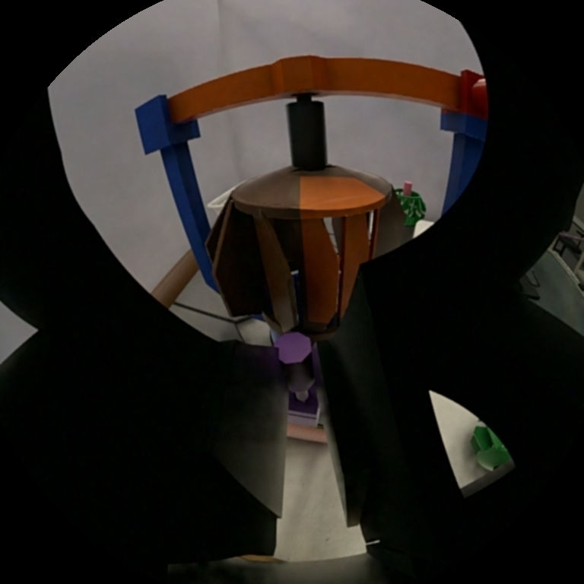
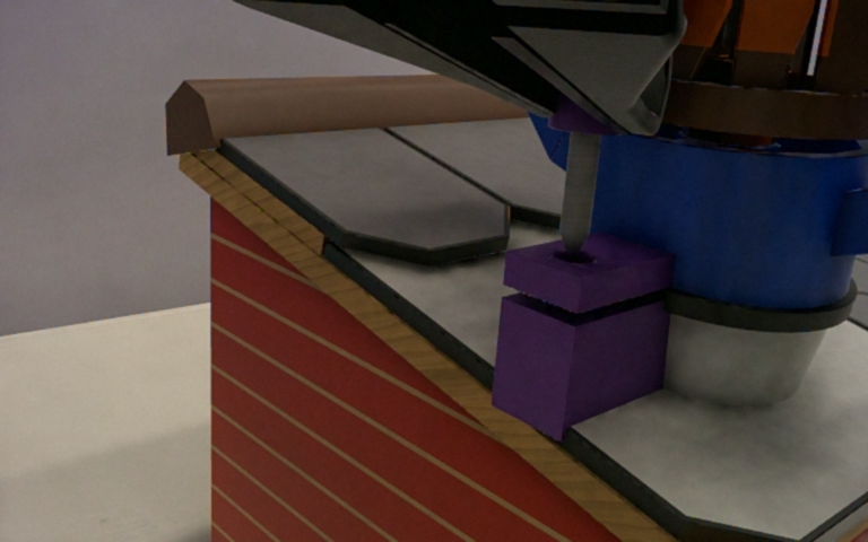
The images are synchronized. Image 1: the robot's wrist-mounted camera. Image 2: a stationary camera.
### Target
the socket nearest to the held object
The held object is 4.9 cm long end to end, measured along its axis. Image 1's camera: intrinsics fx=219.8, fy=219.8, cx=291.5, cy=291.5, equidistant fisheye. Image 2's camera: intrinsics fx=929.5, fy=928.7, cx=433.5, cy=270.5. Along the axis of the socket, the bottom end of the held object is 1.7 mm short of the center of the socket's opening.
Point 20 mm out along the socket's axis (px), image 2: (586, 159)
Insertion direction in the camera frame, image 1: [0.09, 0.73, 0.67]
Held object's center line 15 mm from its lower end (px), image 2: (581, 176)
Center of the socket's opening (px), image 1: (302, 395)
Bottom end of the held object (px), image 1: (302, 398)
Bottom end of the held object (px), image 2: (572, 250)
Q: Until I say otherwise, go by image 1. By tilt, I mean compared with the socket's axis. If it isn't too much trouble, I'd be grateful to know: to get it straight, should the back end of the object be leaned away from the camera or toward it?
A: Toward
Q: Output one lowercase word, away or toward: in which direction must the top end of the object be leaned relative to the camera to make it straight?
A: toward
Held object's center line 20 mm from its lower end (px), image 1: (299, 382)
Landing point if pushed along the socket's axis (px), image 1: (303, 399)
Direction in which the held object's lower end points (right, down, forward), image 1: [0.12, 0.77, 0.63]
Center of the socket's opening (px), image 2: (574, 256)
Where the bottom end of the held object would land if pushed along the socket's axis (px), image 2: (571, 258)
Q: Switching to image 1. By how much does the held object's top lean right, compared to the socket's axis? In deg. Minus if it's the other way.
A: -1
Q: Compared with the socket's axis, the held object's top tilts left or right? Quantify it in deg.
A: Left, 1°
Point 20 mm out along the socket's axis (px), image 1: (300, 381)
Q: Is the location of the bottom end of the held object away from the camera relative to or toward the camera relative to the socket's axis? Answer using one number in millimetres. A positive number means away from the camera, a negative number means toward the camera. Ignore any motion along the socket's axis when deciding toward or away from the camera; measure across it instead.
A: -2
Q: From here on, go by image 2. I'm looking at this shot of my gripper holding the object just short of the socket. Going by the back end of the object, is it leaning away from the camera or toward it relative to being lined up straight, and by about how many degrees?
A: Away from the camera, 4°
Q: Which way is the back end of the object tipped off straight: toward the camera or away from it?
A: The back end is tipped away from the camera.
